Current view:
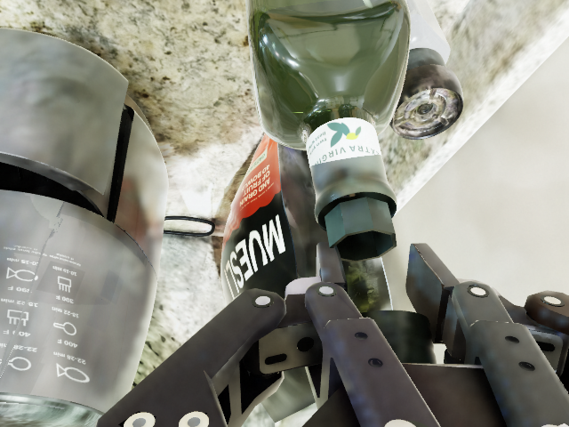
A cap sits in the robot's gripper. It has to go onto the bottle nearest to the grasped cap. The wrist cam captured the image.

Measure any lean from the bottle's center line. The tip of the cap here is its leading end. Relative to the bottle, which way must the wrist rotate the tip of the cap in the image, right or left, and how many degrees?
Left, 6 degrees
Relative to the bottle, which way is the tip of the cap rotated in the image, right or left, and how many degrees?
Right, 6 degrees
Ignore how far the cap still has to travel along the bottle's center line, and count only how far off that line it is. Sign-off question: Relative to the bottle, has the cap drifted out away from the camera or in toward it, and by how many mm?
Out away from the camera, 4 mm
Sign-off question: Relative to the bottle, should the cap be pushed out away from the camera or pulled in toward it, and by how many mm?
In toward the camera, 4 mm
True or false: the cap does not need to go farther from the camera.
True
